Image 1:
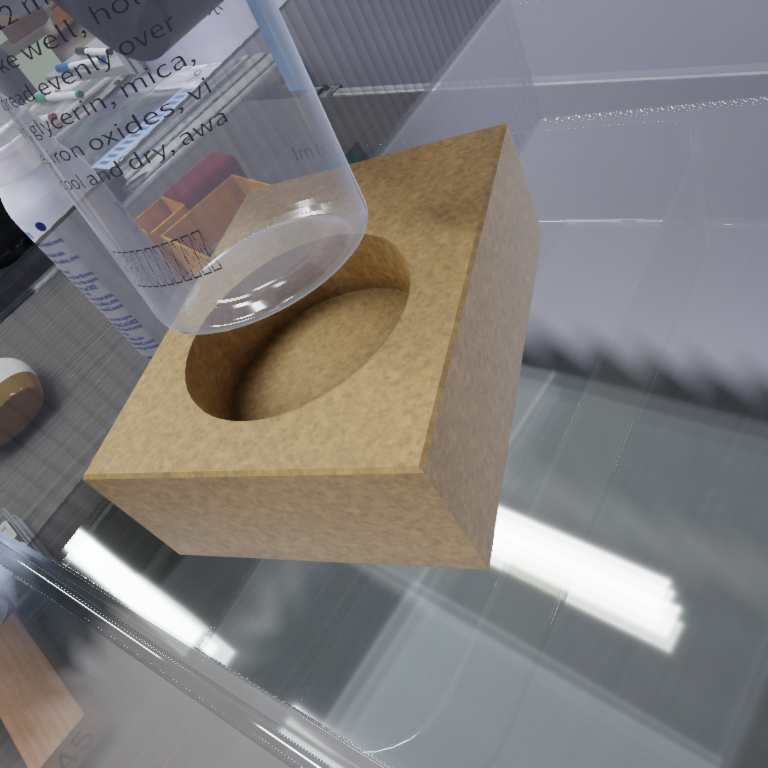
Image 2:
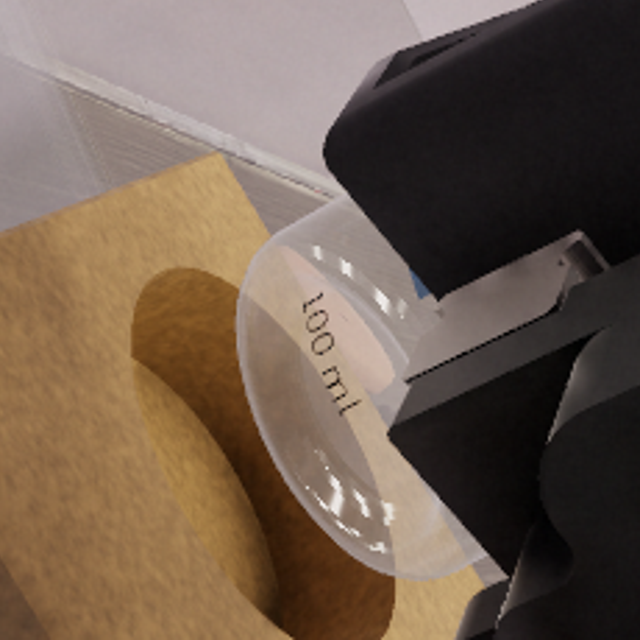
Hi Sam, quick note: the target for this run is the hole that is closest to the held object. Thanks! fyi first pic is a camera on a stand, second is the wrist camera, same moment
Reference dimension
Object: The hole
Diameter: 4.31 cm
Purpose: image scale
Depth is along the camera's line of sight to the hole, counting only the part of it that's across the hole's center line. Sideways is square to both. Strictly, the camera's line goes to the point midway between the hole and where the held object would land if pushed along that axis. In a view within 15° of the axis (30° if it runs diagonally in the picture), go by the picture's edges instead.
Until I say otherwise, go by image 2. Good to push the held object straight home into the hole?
No. Swing the held object's rear end 8 deg farther from the camera, pivoting on its leading end. Move the held object 1.9 mm farther from the camera. Then slide it straight in.

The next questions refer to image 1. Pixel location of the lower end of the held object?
[267, 267]

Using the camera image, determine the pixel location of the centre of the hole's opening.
[293, 318]

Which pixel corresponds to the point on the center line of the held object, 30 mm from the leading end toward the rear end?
[162, 86]

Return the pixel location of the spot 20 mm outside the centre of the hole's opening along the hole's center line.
[227, 226]

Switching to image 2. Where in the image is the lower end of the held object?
[351, 408]

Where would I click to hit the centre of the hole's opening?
[272, 454]

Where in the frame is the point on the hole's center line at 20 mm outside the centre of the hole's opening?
[443, 352]

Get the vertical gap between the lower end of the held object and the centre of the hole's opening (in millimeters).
9.9 mm

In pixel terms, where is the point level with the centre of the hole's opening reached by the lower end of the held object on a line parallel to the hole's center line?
[265, 459]

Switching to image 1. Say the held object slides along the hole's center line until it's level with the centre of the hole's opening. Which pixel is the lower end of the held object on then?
[297, 310]

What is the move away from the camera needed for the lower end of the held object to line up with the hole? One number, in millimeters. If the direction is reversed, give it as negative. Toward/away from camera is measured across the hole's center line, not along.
-1.3

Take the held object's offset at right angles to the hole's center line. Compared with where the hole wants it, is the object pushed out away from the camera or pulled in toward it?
Pushed out
